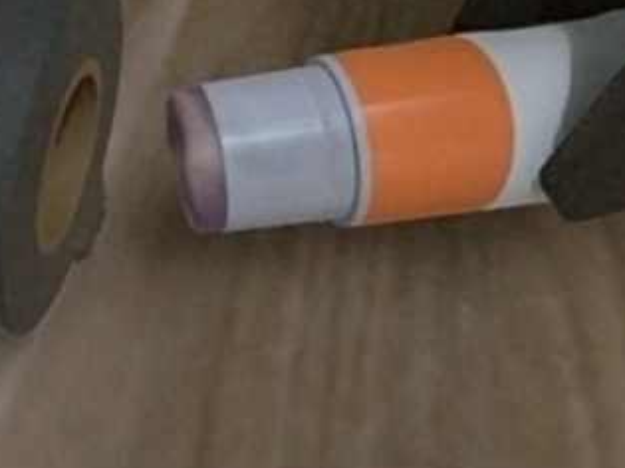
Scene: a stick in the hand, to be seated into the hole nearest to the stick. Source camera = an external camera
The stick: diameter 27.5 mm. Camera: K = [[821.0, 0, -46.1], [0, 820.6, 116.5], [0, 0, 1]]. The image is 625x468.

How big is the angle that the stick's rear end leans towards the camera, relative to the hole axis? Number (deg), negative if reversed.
-14
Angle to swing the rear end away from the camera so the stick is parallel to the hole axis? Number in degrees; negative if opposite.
-14
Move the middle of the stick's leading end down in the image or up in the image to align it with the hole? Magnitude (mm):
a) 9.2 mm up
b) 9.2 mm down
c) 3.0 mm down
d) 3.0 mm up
c
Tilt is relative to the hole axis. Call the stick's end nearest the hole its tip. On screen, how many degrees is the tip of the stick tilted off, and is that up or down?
22°, down
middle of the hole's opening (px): (71, 156)
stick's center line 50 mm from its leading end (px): (498, 117)
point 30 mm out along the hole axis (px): (257, 202)
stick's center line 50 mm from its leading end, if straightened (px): (528, 247)
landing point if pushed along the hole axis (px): (78, 139)
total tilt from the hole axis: 26°
